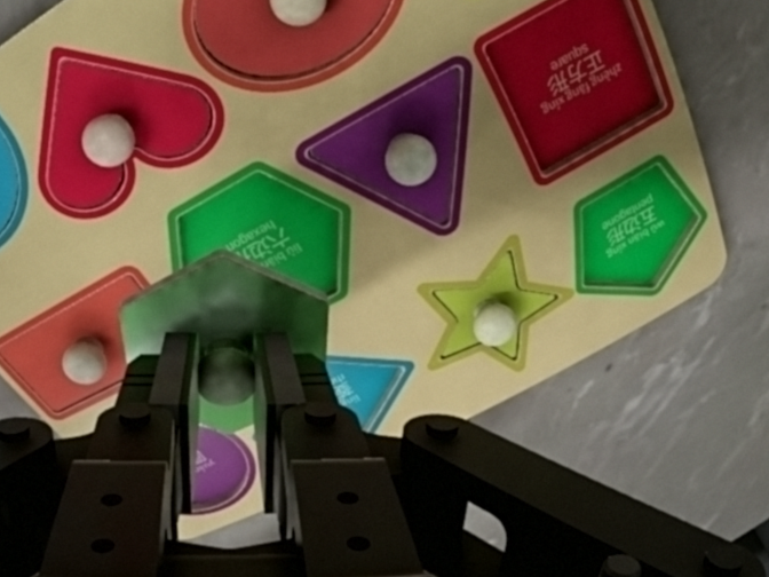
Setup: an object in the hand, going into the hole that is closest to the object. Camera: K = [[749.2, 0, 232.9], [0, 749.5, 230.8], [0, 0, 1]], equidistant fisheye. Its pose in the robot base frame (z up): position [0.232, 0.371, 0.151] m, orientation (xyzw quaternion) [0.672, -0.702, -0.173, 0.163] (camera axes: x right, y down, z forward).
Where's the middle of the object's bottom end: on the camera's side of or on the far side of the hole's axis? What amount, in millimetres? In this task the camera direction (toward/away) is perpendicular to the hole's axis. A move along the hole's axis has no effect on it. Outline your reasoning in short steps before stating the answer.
Leading end at (225, 344), hole at (260, 255)
Gap along the axis ≈ 50.3 mm
Pushed straight in, it lands at (228, 237)
Its miss has a component of 19.2 px towards the camera
Scale that way ≈ 3.15 px/mm
Offset = 19.2 / 3.15 = 6.1 mm
Answer: camera's side, 6.1 mm
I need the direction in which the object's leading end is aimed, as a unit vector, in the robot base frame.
[0.06, 0.02, -1.00]
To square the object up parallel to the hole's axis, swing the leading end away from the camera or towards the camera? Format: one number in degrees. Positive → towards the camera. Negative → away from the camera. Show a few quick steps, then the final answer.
Leading end at (225, 344)
10 mm back along its center line: (226, 374)
If it were straight, that would be at (225, 372)
The difference has a component of 2.2 px away from the camera
At about 3.74 px/mm, that's 2.2 / 3.74 = 0.6 mm
Its tail end leans asin(0.6 / 10) = 3° that way, so its leading end points towards the camera
Answer: -3
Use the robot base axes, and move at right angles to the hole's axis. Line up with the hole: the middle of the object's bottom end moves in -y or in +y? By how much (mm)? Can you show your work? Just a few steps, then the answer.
Move right ≈ 8.9 mm, along [-0.02, -1.00, 0.00]
Move away from the camera ≈ 6.1 mm, along [-1.00, 0.02, 0.00]
y: 8.9 × -1.0 + 6.1 × 0.02 = -8.8 mm
Answer: -y, 8.8 mm
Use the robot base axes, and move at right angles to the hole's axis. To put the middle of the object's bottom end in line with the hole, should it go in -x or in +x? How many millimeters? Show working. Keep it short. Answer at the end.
Move right ≈ 8.9 mm, along [-0.02, -1.00, 0.00]
Move away from the camera ≈ 6.1 mm, along [-1.00, 0.02, 0.00]
x: 8.9 × -0.02 + 6.1 × -1.0 = -6.3 mm
Answer: -x, 6.3 mm
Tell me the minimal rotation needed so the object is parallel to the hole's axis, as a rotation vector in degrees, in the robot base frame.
[-1, 3, 0]
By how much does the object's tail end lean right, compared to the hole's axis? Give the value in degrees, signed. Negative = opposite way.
1
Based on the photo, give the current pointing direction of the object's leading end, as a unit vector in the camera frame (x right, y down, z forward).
[-0.02, -0.51, 0.86]
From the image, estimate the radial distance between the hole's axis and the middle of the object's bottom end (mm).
10.8 mm
